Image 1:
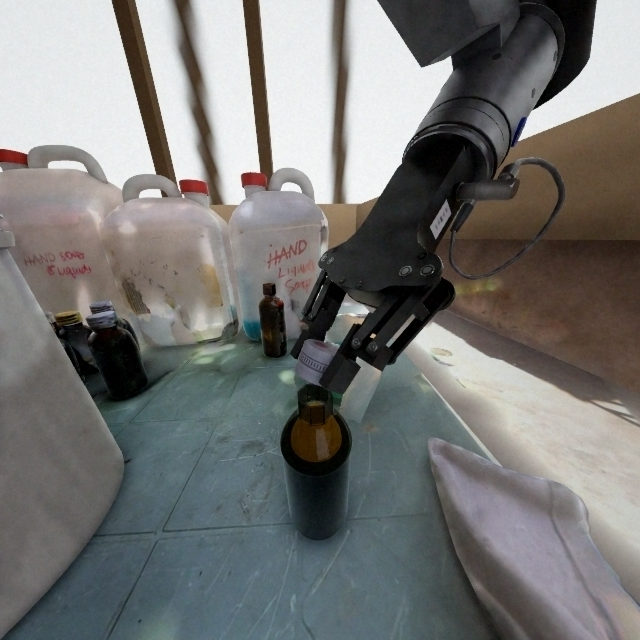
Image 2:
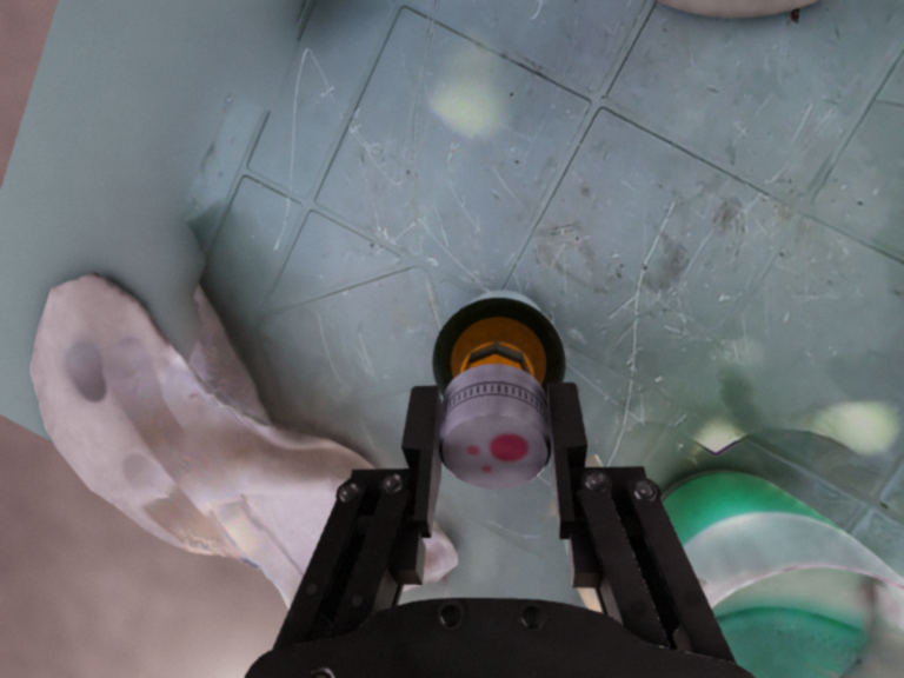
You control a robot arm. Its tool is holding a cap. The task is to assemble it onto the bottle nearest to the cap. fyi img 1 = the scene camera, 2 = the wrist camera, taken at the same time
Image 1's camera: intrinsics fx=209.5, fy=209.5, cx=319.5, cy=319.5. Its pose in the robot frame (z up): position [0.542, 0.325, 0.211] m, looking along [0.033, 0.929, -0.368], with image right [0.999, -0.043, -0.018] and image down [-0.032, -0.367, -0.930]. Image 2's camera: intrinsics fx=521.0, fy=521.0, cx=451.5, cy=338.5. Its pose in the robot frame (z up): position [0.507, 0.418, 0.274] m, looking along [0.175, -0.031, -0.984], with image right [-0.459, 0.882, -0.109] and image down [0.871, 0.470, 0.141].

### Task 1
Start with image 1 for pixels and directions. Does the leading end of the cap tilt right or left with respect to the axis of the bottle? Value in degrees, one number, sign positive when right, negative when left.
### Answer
-22
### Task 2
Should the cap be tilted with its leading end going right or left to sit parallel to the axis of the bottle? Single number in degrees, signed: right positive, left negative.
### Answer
22
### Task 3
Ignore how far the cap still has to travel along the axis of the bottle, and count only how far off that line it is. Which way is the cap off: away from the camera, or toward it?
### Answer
away
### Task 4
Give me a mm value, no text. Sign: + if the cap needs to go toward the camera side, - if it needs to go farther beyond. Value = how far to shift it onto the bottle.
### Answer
1
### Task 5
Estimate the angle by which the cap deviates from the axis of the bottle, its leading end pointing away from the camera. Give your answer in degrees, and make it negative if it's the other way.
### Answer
-14
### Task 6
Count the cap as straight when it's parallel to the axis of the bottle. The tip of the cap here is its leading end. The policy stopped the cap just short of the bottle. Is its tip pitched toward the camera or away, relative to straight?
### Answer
Its tip is pitched toward the camera.
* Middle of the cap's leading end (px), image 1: (316, 374)
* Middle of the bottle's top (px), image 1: (315, 394)
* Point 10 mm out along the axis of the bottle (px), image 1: (314, 381)
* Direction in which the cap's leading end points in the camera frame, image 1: [-0.34, 0.93, 0.11]
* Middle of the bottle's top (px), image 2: (495, 388)
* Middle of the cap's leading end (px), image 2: (494, 405)
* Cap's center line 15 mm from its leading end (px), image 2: (494, 443)
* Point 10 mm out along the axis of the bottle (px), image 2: (494, 396)
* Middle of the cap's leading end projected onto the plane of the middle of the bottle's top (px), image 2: (495, 393)
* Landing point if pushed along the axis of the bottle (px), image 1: (317, 393)
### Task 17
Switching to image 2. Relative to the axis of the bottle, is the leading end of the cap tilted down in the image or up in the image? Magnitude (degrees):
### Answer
Up, 26°
